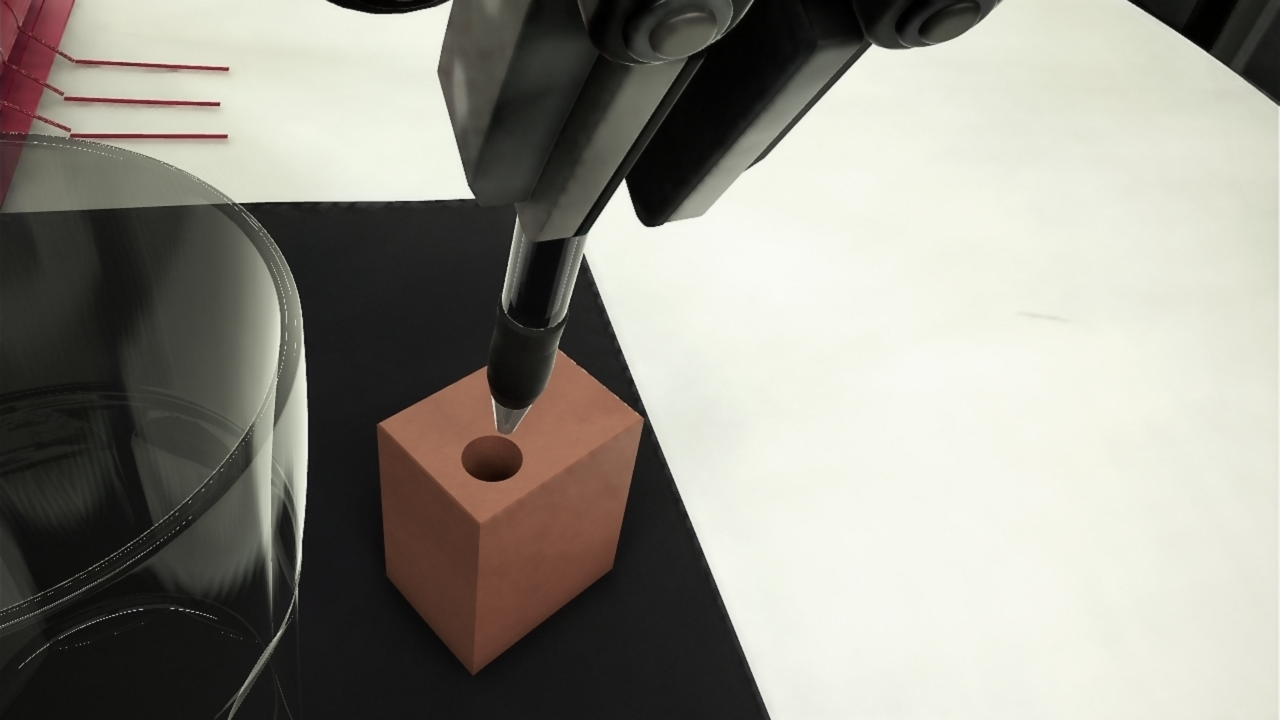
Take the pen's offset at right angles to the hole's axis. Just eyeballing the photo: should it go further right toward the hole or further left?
It should go further left.
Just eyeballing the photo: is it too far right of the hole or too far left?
It's too far right.
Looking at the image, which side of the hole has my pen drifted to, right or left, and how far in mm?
Right, 2.1 mm
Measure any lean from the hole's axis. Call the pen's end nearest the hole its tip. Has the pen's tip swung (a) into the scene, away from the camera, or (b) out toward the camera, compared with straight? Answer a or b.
a
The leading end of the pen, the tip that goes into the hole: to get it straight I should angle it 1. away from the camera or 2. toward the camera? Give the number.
2
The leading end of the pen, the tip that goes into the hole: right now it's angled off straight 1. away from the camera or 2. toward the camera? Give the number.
1
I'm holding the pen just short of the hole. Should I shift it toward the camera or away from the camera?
I should shift it away from the camera.
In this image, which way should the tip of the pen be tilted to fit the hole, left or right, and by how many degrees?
Right, 4 degrees
